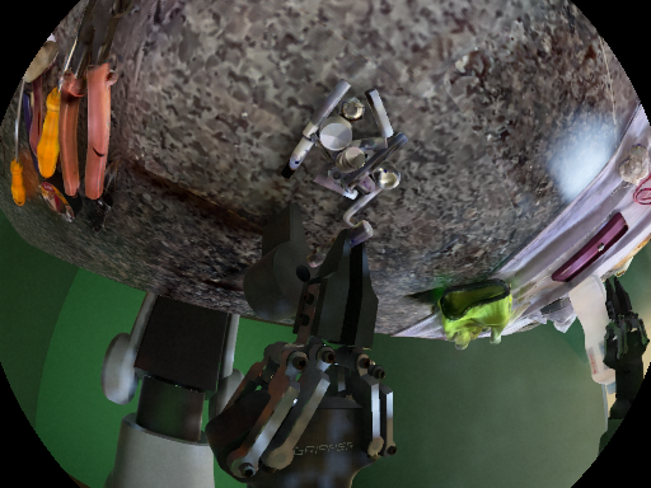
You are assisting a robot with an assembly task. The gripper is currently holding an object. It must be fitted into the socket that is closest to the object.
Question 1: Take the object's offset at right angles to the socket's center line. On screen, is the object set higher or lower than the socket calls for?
higher

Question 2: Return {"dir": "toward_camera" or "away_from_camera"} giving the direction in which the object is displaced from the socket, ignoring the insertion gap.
{"dir": "away_from_camera"}

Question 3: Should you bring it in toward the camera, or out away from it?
In toward the camera

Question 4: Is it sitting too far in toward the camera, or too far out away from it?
Too far out away from it
